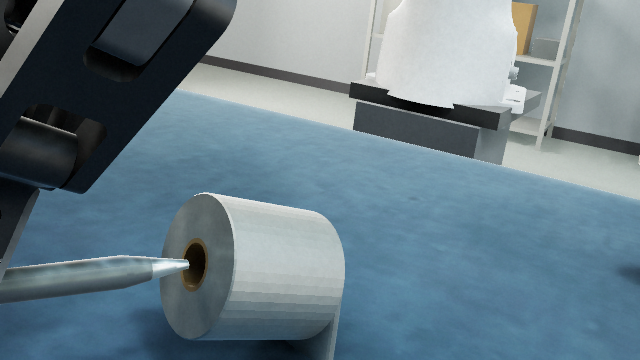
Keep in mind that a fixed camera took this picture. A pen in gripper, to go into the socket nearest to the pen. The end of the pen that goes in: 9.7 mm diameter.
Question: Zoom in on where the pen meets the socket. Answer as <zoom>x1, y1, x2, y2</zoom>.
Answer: <zoom>100, 220, 230, 350</zoom>
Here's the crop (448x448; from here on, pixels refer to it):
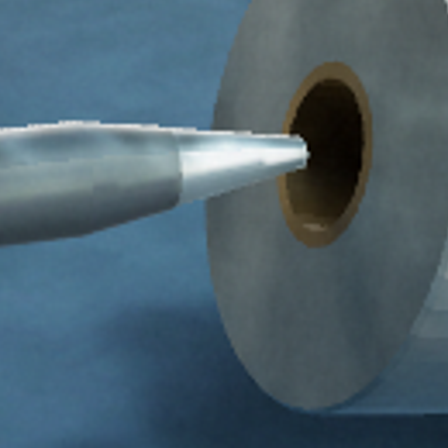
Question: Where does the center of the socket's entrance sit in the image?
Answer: [323, 153]
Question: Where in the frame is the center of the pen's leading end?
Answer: [300, 152]
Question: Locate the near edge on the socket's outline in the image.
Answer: [363, 157]
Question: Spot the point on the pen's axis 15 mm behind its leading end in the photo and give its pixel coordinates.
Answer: [138, 171]
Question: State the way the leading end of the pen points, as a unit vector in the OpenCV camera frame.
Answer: [0.81, -0.03, 0.59]
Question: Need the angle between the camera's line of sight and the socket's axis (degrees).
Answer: 60°
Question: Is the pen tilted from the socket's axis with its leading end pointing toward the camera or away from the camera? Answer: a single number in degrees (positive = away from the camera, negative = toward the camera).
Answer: -6
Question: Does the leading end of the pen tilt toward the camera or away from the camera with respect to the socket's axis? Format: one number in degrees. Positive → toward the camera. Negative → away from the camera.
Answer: 6
